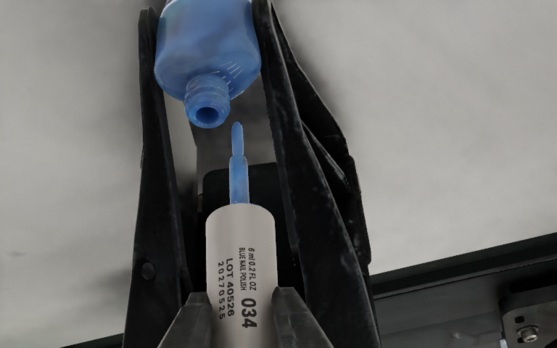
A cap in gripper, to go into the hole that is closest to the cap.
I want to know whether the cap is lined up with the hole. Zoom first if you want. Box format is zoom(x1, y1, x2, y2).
zoom(150, 80, 300, 230)
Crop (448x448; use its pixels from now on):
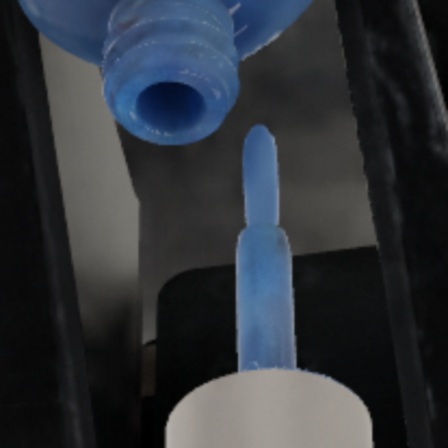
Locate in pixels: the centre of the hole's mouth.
[170, 107]
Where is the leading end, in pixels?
[259, 129]
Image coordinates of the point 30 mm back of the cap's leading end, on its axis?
[267, 387]
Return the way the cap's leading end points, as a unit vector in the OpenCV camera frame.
[-0.07, -0.76, 0.64]
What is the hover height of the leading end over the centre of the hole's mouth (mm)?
1.7 mm
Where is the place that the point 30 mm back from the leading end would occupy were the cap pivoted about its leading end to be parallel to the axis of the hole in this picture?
[271, 392]
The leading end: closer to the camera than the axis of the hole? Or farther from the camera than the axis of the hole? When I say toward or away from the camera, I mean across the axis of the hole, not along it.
farther
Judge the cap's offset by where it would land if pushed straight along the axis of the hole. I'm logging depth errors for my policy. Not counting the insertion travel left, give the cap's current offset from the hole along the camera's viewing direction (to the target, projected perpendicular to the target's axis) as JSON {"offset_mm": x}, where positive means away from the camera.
{"offset_mm": 1.5}
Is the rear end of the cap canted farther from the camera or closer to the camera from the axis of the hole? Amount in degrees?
closer, 1°
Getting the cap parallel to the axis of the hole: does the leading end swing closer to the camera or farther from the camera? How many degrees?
closer, 1°
